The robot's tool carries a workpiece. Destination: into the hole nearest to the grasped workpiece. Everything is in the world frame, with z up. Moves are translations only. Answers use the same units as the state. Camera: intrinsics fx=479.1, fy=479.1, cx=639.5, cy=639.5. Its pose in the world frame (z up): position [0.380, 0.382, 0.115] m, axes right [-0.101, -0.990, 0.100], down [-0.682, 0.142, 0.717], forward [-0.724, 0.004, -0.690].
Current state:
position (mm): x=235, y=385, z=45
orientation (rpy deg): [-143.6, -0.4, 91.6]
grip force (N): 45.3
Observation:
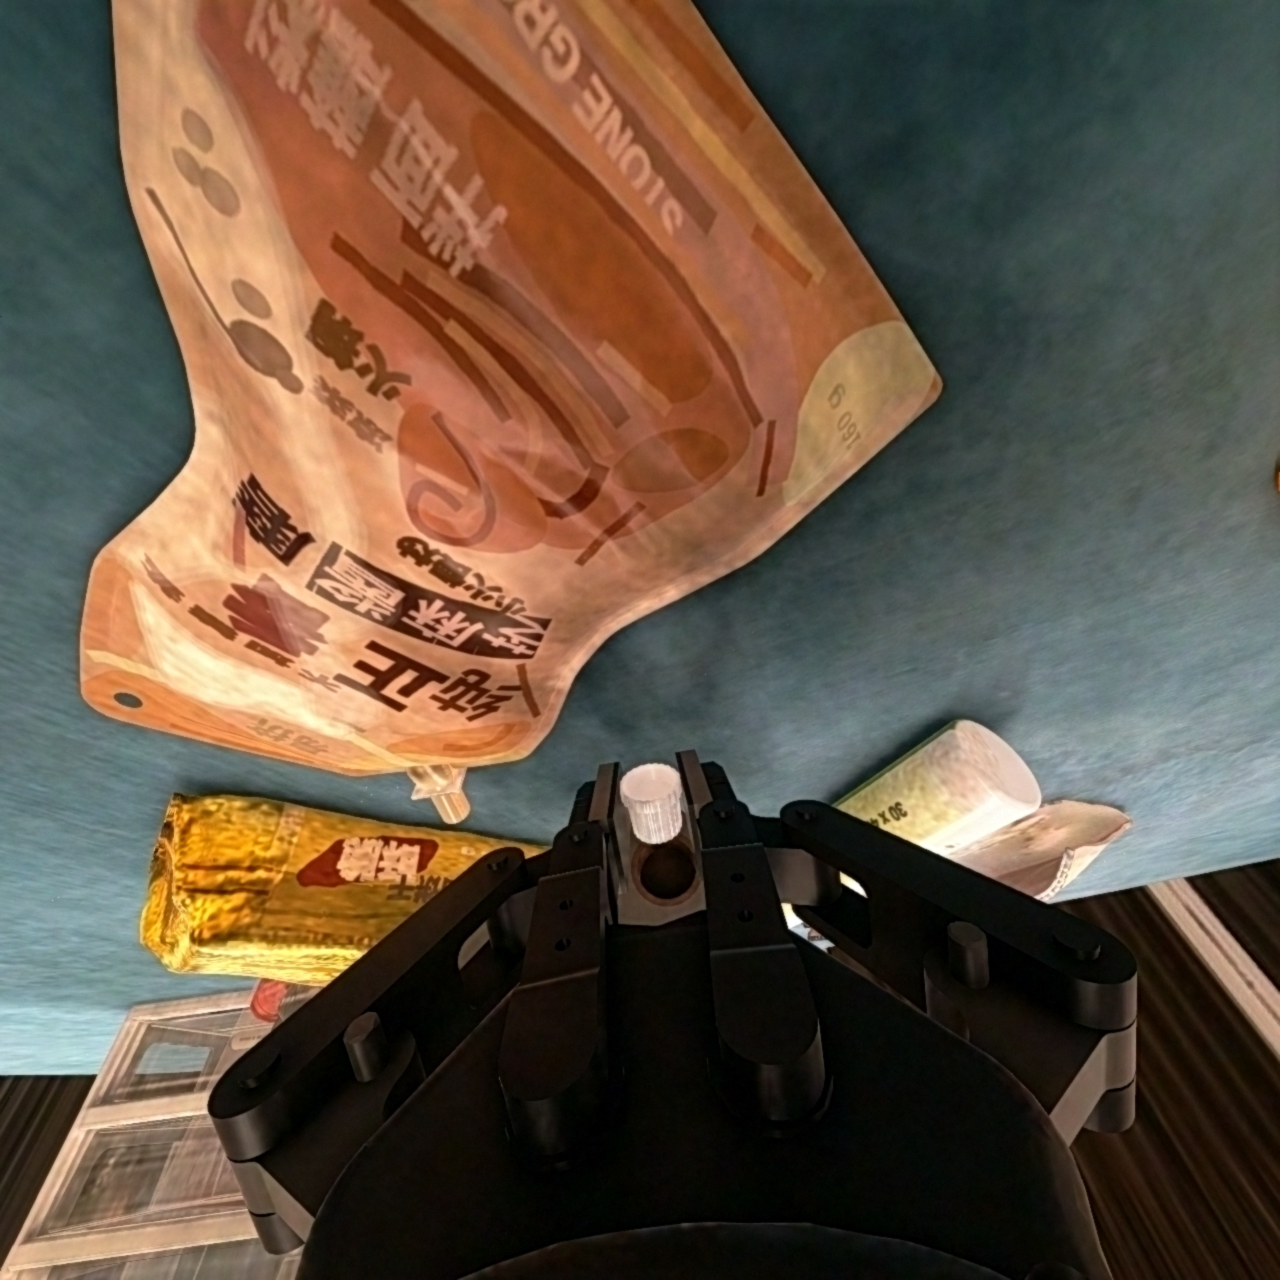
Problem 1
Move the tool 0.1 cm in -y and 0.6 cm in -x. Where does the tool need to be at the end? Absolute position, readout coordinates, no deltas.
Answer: x=229, y=384, z=45

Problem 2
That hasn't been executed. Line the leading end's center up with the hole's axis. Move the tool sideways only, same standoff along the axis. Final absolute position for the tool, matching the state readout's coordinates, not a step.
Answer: x=235, y=384, z=48

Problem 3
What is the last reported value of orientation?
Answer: [-143.6, -0.4, 91.6]
